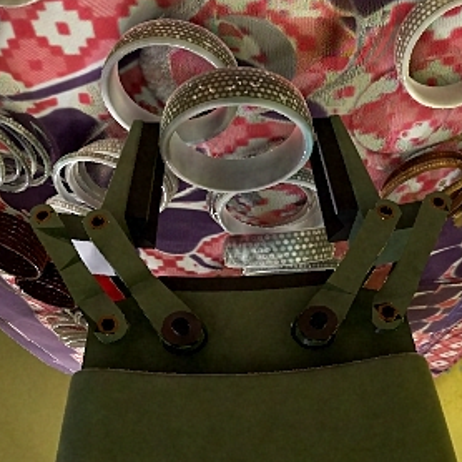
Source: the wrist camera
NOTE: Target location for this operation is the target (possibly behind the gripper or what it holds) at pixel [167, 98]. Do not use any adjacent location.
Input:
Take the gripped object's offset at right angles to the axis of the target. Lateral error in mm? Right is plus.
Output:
31.7 mm
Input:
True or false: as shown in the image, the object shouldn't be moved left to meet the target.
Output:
False
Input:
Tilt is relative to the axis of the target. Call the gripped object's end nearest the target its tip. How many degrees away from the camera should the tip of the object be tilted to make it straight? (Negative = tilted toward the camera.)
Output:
5.1°
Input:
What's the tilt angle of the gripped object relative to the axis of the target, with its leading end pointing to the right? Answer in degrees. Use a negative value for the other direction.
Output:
-4.6
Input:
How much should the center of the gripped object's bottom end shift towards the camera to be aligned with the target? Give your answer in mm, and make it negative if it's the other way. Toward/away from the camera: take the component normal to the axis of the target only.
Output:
1.4
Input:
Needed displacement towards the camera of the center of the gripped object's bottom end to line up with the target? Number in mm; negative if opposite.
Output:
1.4
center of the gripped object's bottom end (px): (235, 119)
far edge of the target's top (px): (163, 146)
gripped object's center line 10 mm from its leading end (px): (236, 136)
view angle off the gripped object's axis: 47.7°
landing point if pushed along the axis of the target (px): (235, 111)
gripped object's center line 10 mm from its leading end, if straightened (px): (234, 135)
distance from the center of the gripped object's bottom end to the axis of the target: 31.8 mm
